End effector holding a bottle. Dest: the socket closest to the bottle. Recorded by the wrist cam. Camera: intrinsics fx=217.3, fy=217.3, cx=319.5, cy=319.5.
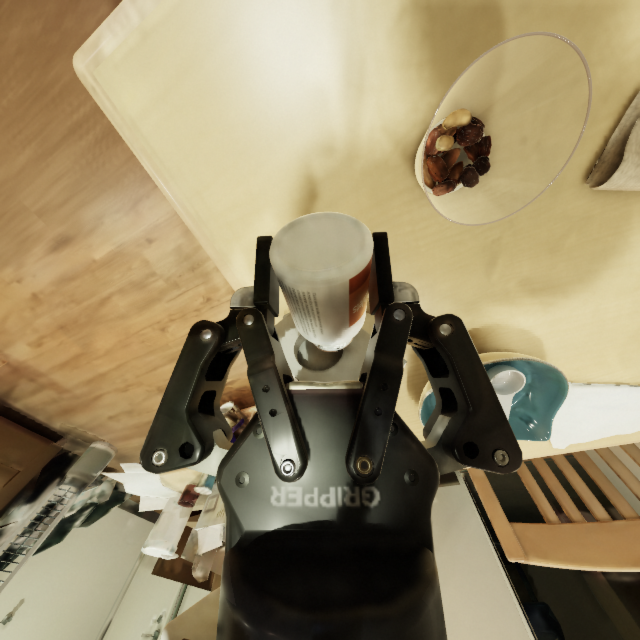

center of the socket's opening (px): (318, 347)
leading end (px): (331, 331)
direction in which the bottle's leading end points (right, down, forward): [0.11, 0.55, 0.83]
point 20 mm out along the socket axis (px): (315, 334)
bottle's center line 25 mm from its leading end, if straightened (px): (329, 313)

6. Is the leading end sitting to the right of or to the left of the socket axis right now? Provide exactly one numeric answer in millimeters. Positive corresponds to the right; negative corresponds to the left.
12.8

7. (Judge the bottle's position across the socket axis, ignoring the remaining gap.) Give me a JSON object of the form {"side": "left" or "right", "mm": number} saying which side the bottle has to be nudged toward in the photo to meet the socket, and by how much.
{"side": "left", "mm": 12.8}

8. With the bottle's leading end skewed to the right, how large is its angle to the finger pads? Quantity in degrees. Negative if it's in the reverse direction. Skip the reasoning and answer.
4

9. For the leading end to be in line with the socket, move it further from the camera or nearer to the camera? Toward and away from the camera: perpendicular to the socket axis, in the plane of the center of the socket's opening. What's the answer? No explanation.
nearer
